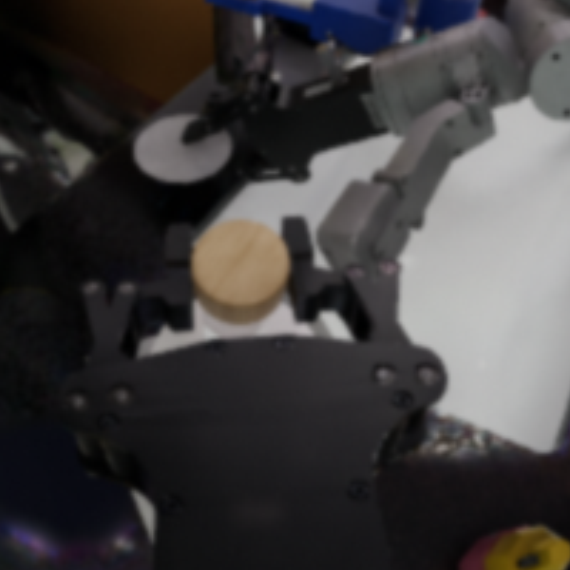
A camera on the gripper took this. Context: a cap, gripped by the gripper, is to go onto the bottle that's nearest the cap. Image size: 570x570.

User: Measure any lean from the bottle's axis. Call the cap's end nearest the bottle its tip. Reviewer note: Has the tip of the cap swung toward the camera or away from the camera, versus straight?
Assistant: The tip has swung 8.7° away from the camera.
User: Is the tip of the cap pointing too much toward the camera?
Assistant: No
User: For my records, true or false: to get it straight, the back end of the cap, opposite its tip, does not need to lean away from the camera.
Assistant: False
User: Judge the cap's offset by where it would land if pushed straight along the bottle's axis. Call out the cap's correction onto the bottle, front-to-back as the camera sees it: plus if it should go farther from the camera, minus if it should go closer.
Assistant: +3 mm
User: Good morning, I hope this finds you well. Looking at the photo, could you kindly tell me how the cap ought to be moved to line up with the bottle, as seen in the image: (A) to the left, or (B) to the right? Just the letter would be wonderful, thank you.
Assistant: A
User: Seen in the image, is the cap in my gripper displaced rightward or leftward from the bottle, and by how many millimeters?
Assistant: Rightward, 2 mm
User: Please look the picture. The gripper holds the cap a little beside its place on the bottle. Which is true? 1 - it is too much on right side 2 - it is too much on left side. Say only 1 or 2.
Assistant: 1
